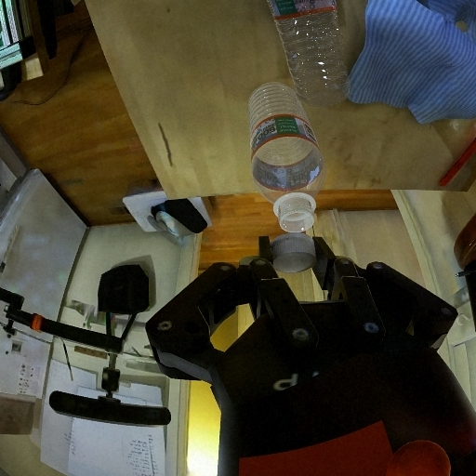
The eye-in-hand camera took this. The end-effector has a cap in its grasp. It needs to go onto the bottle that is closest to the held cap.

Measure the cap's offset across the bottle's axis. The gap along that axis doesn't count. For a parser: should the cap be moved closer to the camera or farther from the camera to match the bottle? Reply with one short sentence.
It should be moved closer to the camera.
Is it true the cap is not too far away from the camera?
No
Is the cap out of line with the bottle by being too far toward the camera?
No
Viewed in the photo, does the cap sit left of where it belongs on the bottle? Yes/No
Yes
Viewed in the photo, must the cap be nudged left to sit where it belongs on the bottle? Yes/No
No
